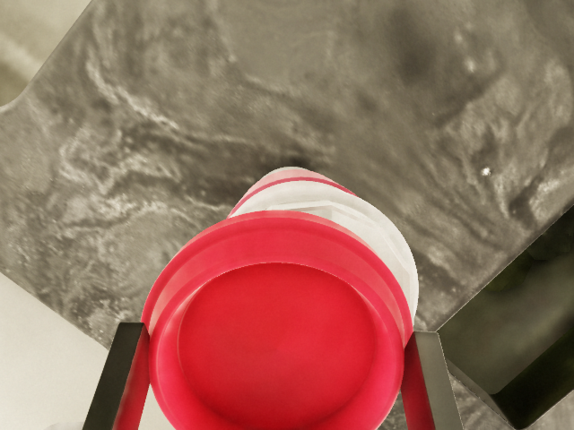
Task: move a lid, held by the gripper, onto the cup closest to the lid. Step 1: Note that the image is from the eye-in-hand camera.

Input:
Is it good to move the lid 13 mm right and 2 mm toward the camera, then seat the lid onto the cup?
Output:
No. Tilt the lid's rear end 2° toward the camera, pivoting on its leading end. Then make that move, and push it straight on.
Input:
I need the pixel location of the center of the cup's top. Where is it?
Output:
(309,309)
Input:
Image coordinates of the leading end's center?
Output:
(277,330)
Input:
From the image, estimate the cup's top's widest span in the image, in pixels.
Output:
212
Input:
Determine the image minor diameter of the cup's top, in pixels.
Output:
193
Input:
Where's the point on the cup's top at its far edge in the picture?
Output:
(317,401)
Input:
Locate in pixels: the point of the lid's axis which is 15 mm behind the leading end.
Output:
(276,356)
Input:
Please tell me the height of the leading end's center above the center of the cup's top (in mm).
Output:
9
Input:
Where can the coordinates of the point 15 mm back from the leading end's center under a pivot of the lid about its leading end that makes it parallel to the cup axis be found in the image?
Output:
(277,354)
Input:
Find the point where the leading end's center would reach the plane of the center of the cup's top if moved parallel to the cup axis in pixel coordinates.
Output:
(277,318)
